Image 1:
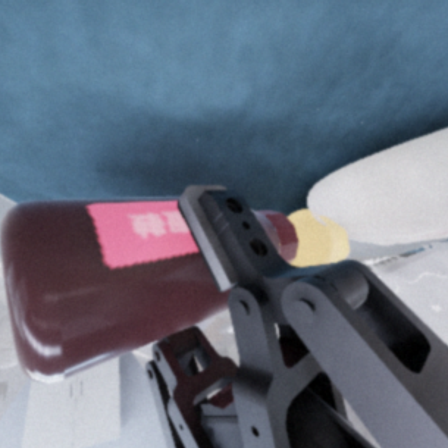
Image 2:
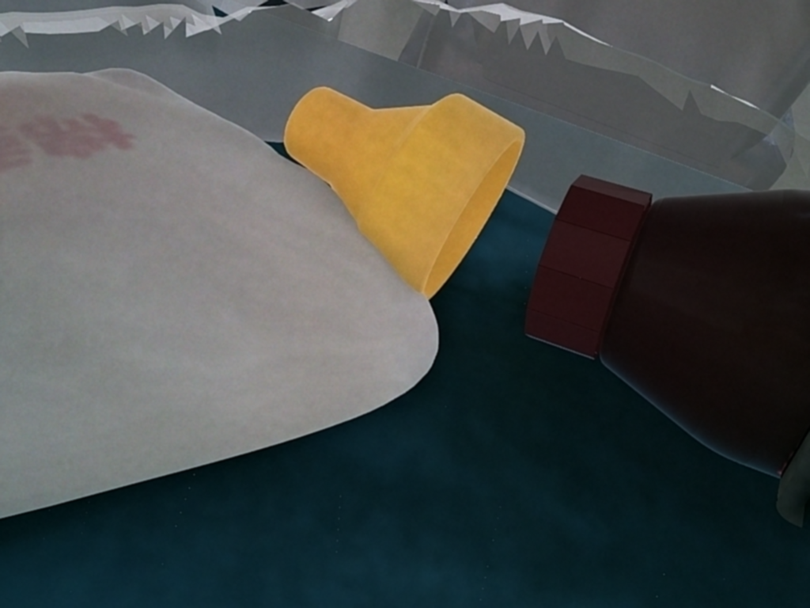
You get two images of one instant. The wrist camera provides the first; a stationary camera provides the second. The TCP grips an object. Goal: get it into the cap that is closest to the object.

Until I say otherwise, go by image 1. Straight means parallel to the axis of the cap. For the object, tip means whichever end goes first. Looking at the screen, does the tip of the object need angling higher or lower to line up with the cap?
Lower
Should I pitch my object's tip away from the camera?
No.
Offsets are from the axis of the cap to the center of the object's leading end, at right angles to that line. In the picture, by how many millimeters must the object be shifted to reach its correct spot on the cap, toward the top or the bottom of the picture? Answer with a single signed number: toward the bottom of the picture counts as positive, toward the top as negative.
-2.0 mm
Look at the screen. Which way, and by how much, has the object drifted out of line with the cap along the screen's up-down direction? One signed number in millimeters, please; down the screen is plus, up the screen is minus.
+2.0 mm
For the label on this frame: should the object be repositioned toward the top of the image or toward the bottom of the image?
Top
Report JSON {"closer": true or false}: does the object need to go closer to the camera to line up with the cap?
{"closer": true}
